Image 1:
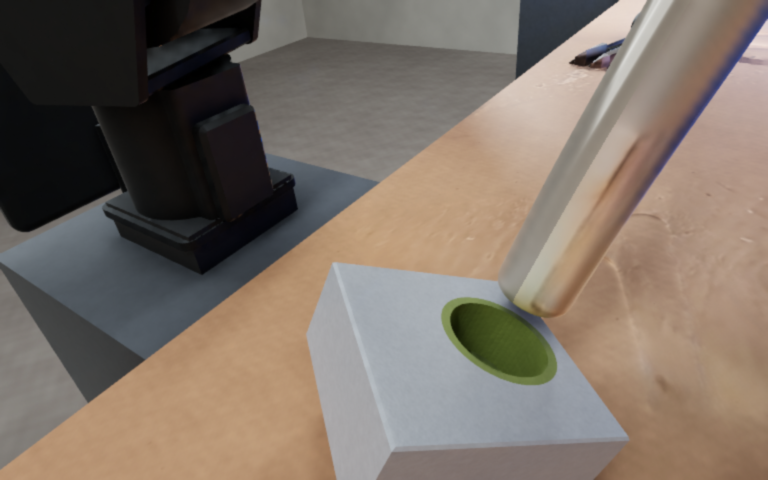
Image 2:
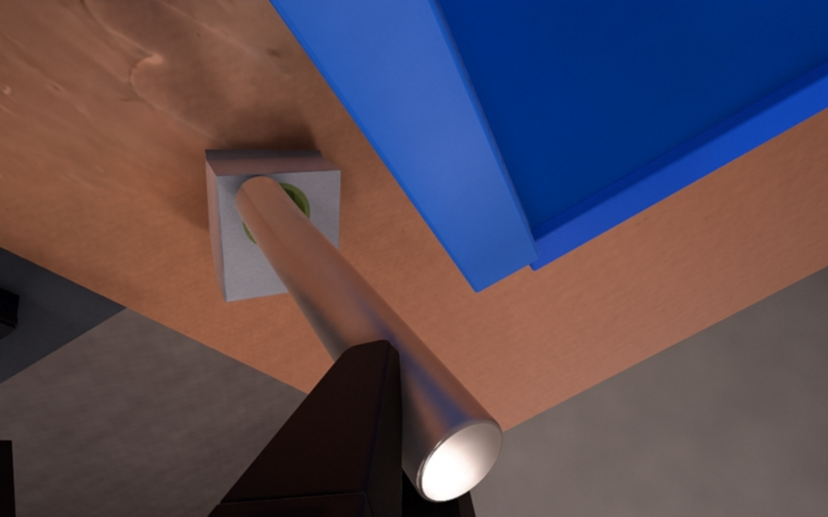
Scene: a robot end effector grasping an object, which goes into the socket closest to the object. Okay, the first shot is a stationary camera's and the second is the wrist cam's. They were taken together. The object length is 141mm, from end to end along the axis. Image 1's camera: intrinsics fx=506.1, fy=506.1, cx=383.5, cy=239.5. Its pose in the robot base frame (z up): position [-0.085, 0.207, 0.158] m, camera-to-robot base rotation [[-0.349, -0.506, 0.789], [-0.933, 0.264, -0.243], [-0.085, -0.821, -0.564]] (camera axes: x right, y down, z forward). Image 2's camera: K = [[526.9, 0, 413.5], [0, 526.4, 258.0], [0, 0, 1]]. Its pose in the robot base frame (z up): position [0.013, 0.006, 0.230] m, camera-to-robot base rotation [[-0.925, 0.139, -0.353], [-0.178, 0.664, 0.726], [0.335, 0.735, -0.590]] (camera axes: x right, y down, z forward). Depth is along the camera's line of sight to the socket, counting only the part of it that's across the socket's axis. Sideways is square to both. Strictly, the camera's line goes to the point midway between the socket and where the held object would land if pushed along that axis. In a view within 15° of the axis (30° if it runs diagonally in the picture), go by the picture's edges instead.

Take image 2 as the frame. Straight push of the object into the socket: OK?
Not yet. Tilt the object's back end 3° up in the image, pivoting on its leading end. Shift the object 7.7 mm right and 11.2 mm down in the image. Then slide it straight in.
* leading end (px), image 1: (530, 295)
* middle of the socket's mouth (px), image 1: (499, 337)
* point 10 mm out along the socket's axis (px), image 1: (519, 305)
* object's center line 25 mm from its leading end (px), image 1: (581, 210)
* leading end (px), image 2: (258, 198)
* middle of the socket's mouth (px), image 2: (277, 216)
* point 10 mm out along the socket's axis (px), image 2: (283, 224)
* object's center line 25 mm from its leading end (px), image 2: (276, 222)
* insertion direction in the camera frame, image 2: [-0.46, -0.38, 0.80]
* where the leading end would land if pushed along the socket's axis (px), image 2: (254, 193)
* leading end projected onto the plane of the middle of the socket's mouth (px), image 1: (517, 314)
